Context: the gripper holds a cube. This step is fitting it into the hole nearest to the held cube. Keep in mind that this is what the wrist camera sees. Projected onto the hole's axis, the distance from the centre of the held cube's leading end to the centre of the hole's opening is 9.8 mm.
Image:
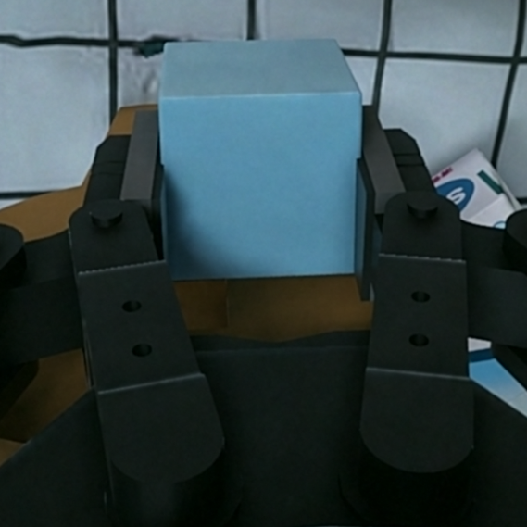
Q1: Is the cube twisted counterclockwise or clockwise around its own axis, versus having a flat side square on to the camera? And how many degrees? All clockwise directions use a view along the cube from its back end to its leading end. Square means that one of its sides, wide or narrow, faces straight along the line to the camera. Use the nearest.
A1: 3° counterclockwise

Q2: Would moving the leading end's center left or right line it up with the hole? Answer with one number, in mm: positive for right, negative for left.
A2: -25

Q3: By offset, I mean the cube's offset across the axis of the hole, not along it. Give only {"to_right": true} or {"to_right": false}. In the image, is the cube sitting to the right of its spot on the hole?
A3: {"to_right": true}

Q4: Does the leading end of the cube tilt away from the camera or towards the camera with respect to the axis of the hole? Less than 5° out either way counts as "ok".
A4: ok

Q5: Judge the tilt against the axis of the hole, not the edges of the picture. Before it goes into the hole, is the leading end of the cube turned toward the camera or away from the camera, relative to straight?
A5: toward

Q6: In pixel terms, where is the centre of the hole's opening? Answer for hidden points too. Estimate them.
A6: (136, 280)

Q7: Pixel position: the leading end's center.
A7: (257, 234)

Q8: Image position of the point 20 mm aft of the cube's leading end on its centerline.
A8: (256, 140)

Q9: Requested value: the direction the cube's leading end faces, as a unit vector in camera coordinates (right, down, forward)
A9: [0.00, 0.94, 0.34]

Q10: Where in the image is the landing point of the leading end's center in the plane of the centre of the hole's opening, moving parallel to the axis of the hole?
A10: (258, 277)

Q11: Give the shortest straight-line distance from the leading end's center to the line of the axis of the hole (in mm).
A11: 25
